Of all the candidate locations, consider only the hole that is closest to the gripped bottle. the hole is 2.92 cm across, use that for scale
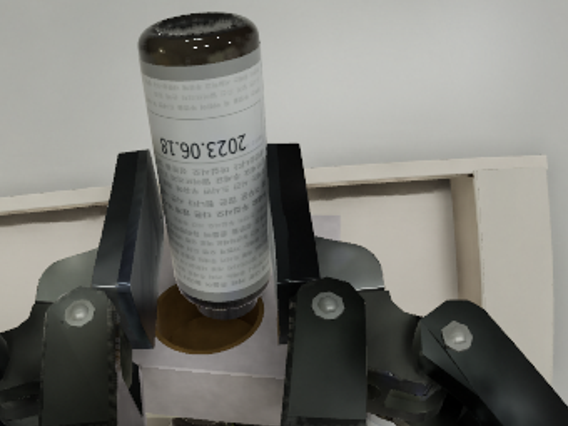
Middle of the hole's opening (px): [206, 311]
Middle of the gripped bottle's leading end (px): [226, 297]
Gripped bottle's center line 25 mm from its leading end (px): [217, 215]
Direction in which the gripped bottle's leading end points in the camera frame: [0.11, 0.82, 0.57]
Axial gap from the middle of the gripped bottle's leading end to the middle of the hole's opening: 12.1 mm
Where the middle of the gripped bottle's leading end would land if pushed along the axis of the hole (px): [230, 330]

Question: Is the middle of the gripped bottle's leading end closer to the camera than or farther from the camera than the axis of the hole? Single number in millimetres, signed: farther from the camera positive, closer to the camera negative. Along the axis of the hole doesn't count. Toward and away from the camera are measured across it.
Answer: -8.7

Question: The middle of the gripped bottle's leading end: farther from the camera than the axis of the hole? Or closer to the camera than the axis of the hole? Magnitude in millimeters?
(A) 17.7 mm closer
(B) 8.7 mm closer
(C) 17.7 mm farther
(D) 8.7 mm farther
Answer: B

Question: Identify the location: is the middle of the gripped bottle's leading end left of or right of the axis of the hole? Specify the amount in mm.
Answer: 5.7 mm right

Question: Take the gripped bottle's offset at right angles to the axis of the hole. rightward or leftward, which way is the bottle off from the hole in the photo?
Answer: rightward

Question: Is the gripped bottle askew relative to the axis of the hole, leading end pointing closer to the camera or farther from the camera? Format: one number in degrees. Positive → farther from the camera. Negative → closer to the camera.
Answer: 0

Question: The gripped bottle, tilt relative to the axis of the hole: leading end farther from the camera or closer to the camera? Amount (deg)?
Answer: 0 deg
